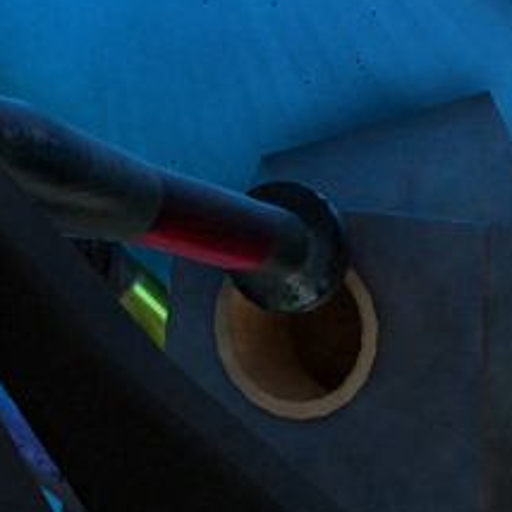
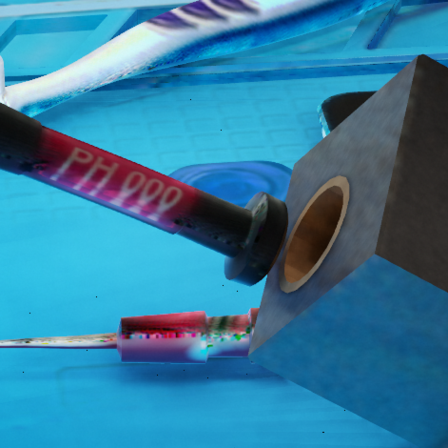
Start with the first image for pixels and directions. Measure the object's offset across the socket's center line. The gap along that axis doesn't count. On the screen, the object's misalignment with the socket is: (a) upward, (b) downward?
(a) upward
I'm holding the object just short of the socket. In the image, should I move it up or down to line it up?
down
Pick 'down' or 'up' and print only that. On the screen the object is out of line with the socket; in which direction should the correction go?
down
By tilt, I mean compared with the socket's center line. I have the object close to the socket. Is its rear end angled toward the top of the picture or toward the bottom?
Top
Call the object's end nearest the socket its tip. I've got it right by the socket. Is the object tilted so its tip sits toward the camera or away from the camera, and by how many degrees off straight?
Tip toward the camera, 3.4°
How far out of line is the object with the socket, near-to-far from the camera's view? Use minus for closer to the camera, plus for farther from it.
-1.3 mm
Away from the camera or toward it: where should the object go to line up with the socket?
Away from it
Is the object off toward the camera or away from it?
toward
